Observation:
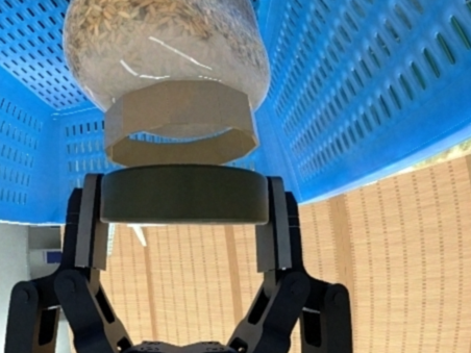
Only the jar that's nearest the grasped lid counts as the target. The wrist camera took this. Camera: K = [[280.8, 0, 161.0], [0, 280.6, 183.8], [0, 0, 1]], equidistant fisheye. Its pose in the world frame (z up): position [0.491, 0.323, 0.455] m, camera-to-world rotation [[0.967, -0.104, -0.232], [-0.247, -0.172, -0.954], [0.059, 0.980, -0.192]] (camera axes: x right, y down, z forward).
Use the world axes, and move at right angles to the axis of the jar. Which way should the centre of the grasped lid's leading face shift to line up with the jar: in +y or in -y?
+y

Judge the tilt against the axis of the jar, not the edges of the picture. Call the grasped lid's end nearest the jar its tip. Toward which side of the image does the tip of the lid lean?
Right

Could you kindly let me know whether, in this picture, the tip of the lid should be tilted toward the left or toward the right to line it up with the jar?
The tip should be tilted toward the left.

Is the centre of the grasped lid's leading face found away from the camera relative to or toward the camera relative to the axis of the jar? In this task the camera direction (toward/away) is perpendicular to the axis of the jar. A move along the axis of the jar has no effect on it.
Away

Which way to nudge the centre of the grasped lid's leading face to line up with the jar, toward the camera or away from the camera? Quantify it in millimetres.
Toward, 8 mm

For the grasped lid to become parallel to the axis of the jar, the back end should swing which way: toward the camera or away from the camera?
Toward

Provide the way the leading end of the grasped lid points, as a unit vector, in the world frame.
[0.09, 0.02, -1.00]

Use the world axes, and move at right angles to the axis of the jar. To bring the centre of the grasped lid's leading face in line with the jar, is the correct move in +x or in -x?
+x

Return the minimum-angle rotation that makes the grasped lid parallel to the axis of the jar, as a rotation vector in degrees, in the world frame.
[-1, 5, 0]

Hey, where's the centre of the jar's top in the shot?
(182, 152)

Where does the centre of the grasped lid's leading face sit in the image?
(184, 180)

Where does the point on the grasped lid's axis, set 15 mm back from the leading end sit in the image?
(184, 218)

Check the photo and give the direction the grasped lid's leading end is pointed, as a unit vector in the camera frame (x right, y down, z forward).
[0.02, -0.99, 0.15]

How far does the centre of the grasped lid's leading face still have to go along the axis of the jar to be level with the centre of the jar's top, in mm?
9 mm

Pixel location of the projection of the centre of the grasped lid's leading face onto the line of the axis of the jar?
(184, 176)

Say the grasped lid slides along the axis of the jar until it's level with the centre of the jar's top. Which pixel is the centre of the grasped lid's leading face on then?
(182, 159)
